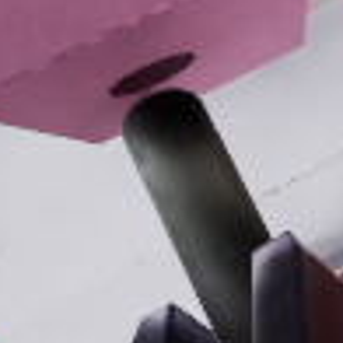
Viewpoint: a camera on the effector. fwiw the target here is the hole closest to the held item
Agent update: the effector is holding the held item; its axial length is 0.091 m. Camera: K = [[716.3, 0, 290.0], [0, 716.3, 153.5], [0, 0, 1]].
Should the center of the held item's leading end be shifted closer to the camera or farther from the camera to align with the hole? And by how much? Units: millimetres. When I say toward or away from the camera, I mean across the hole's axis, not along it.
Can't tell exactly from this view: probably between 12.0 mm closer and 0.0 mm. I'd look again from closer, or from another side.
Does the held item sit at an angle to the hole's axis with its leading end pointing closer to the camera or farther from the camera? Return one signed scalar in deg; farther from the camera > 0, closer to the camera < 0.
12
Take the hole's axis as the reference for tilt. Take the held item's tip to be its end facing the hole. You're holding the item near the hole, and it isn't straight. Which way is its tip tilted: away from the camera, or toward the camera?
away
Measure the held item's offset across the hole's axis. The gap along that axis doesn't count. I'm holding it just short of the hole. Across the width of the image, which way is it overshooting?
To the left.
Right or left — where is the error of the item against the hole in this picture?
Left
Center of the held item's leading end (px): (152, 99)
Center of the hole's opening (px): (152, 75)
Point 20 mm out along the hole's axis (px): (202, 178)
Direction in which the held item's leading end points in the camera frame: [-0.46, -0.86, 0.24]
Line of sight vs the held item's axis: 67°
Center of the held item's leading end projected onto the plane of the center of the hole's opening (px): (144, 82)
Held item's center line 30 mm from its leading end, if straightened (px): (226, 251)
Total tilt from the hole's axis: 12°
